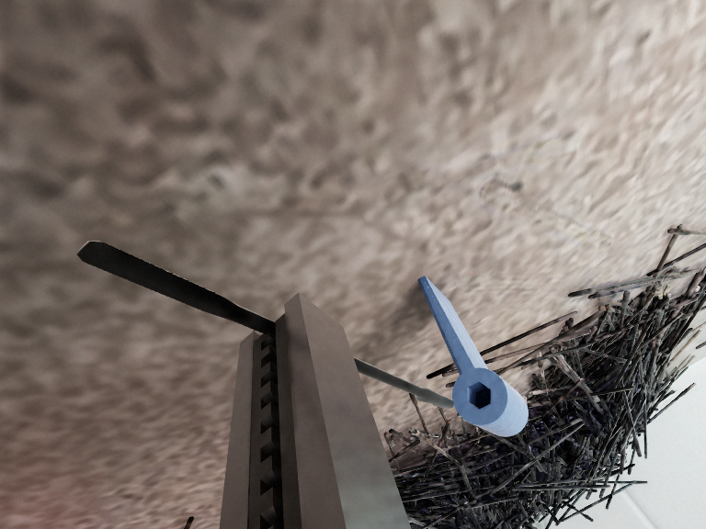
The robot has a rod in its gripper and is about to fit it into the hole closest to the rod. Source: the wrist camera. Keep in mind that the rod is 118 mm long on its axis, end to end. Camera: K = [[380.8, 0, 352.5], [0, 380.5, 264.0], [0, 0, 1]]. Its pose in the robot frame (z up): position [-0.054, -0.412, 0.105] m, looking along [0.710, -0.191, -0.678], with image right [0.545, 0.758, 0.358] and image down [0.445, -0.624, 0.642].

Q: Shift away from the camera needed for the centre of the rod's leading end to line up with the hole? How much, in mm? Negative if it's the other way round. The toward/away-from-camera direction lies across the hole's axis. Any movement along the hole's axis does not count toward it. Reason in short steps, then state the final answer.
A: Leading end at (450, 405), hole at (478, 395)
Gap along the axis ≈ 13.8 mm
Pushed straight in, it lands at (464, 411)
Its miss has a component of 6.1 px away from the camera
Scale that way ≈ 2.81 px/mm
Offset = 6.1 / 2.81 = 2.2 mm
=> -2.2
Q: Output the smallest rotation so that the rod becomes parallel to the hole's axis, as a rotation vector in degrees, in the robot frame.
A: [0, -1, -1]
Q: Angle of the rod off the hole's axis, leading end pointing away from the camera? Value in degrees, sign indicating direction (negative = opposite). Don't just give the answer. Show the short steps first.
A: Leading end at (450, 405)
50 mm back along its center line: (376, 372)
If it were straight, that would be at (376, 368)
The difference has a component of 1.6 px toward the camera
At about 3.45 px/mm, that's 1.6 / 3.45 = 0.5 mm
Its back end leans asin(0.5 / 50) = 1° that way, so its leading end points away from the camera
=> 1
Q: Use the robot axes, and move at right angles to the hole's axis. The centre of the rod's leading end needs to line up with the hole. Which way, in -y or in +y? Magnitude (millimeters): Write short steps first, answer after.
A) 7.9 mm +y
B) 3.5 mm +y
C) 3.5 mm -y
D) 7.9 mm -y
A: Move down in the image ≈ -7.8 mm, along [0.00, -0.88, 0.48]
Move away from the camera ≈ -2.2 mm, along [0.00, -0.48, -0.88]
y: -7.8 × -0.88 + -2.2 × -0.48 = 7.9 mm
=> A
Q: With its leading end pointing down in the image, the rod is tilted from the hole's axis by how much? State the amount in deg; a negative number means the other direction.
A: -1
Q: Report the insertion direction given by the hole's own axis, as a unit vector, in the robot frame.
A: [1.00, 0.00, 0.00]
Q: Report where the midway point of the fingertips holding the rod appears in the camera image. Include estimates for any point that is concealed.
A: (293, 338)
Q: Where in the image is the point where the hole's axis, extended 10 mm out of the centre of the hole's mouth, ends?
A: (469, 389)
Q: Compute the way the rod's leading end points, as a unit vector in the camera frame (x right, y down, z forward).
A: [0.55, 0.42, 0.72]
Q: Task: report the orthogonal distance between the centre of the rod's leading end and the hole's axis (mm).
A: 8.1
